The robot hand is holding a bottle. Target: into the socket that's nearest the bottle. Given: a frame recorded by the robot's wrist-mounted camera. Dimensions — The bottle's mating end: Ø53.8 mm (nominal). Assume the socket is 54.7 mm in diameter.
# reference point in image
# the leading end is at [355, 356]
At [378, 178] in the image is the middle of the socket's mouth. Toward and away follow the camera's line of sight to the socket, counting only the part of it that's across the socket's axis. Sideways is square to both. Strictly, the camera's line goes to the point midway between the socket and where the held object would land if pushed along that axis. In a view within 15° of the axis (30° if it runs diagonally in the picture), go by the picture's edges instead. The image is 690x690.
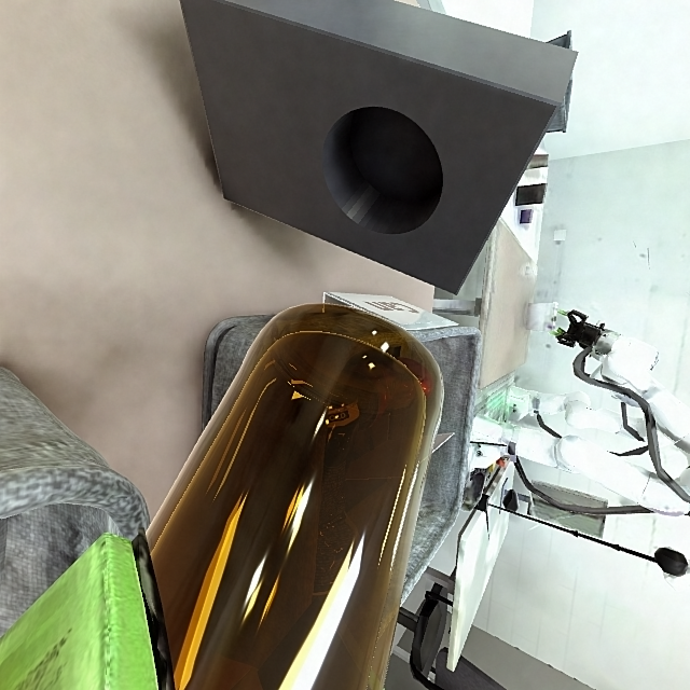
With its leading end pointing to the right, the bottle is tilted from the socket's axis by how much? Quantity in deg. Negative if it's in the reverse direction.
-7
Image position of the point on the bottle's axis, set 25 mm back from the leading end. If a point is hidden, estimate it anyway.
[324, 436]
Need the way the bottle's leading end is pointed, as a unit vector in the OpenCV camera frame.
[0.33, -0.79, 0.52]
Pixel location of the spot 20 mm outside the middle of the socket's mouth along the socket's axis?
[359, 203]
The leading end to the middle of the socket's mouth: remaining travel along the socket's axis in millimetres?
84.5 mm
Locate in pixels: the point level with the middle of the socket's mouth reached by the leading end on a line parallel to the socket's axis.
[442, 200]
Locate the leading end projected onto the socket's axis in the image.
[270, 318]
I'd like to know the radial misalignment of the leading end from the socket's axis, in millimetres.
28.5
